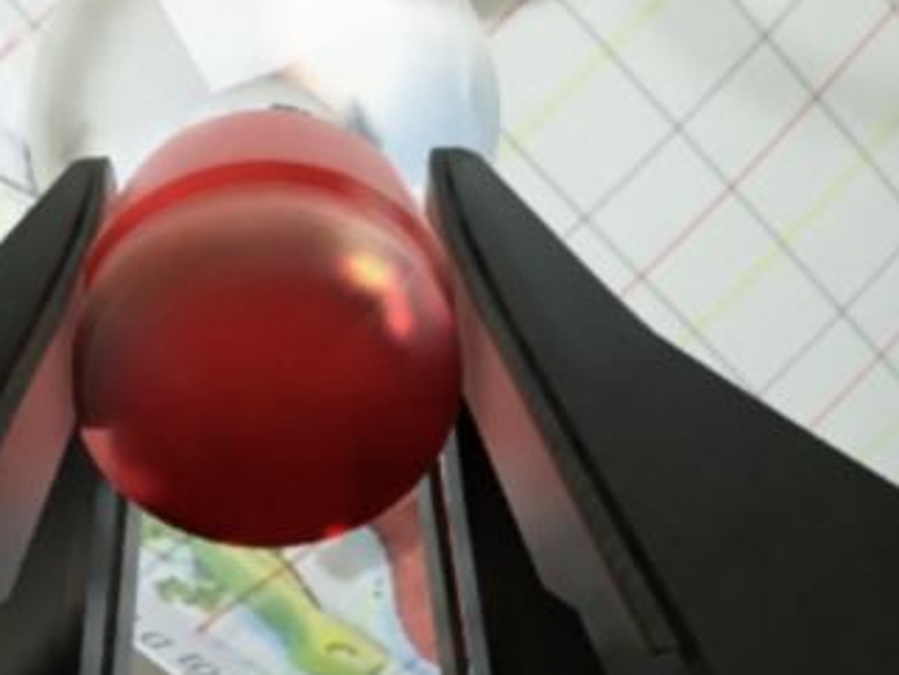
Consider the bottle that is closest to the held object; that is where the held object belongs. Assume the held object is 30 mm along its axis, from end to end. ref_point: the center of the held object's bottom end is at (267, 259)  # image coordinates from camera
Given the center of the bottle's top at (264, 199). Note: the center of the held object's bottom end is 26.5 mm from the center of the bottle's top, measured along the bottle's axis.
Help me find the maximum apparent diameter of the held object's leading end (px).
318 px
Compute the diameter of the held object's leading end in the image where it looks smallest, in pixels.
293 px
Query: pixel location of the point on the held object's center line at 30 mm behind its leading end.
(267, 400)
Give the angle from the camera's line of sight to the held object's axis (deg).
18°
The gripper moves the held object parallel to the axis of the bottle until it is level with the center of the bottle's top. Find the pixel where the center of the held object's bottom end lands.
(267, 185)
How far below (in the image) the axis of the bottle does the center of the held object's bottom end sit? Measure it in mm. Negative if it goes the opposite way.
-1.6
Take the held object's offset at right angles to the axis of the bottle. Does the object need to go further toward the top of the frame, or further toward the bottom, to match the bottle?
Further toward the bottom
